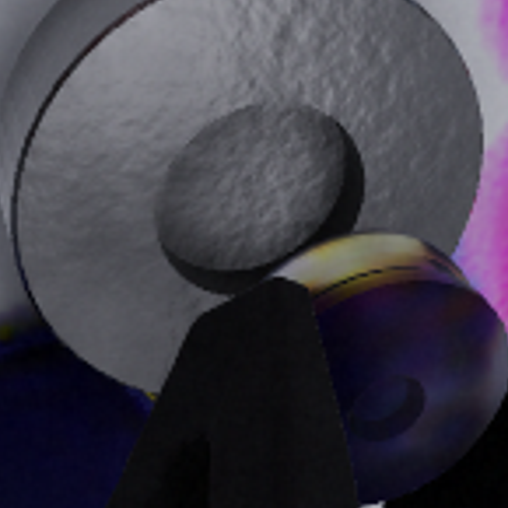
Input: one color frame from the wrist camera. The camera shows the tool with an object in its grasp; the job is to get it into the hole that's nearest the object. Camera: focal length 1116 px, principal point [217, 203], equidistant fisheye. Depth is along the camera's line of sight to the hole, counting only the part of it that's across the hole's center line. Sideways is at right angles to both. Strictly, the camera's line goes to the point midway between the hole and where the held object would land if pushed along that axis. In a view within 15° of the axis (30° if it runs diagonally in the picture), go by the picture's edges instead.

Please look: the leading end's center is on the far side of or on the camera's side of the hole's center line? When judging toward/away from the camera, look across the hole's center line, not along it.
camera's side

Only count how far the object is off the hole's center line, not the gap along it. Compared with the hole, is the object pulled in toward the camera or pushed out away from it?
Pulled in

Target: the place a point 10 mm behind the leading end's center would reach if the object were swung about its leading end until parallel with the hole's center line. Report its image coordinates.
[384, 400]

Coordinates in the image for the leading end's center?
[345, 341]

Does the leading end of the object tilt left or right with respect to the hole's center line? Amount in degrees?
right, 1.0°

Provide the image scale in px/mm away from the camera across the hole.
6.4

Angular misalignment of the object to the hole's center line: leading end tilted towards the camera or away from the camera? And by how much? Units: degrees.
away, 1.1°

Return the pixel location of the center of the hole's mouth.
[263, 203]

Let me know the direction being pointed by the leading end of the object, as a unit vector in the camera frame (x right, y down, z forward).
[-0.26, -0.47, 0.84]

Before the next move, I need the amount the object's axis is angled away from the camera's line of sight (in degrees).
42.0°

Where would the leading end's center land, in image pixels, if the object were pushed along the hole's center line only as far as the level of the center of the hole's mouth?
[248, 193]

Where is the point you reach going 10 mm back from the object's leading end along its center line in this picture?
[382, 400]
